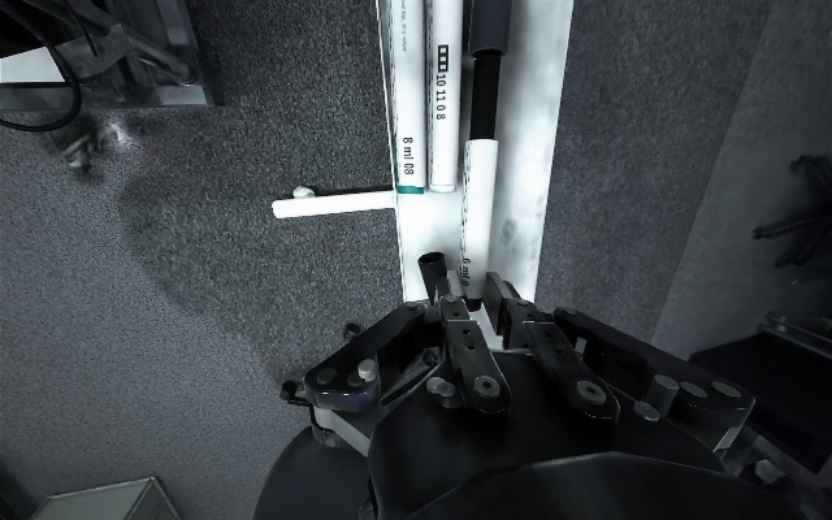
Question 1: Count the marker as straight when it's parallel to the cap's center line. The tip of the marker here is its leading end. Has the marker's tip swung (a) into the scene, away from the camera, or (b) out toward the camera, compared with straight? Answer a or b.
a

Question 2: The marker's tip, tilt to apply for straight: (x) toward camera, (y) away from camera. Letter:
x

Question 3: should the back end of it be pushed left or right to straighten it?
left

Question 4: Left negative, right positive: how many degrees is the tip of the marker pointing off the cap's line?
-2°

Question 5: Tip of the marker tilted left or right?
Left
